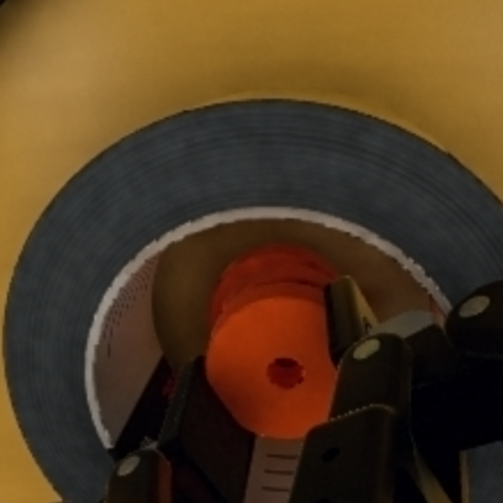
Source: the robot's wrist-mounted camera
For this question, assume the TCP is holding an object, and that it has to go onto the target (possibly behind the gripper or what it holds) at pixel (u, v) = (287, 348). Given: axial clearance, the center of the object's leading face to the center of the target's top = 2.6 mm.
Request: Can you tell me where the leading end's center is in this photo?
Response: (286,352)
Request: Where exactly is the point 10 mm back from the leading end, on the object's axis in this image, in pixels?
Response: (285,373)
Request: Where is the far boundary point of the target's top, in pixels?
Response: (277,413)
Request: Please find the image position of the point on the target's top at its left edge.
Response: (212,336)
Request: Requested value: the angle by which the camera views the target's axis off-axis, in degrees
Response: 25 degrees
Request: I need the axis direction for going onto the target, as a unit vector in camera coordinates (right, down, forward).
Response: [-0.03, -0.27, 0.96]
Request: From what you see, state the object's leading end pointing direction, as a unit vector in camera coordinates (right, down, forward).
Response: [-0.08, -0.30, 0.95]
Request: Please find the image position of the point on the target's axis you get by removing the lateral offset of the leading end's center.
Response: (286,353)
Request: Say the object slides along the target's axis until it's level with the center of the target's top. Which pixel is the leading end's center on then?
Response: (286,348)
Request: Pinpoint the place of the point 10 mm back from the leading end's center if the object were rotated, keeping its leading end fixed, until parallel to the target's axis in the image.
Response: (283,371)
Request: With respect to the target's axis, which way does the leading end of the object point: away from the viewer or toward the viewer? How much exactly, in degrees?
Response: toward, 1 degree
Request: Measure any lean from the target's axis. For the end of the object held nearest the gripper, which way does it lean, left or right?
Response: right
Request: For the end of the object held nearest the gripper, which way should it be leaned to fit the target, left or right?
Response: left
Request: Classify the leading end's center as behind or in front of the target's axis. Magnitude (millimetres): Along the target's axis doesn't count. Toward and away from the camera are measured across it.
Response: in front, 0.1 mm
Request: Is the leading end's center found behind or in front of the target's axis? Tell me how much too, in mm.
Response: in front, 0.1 mm
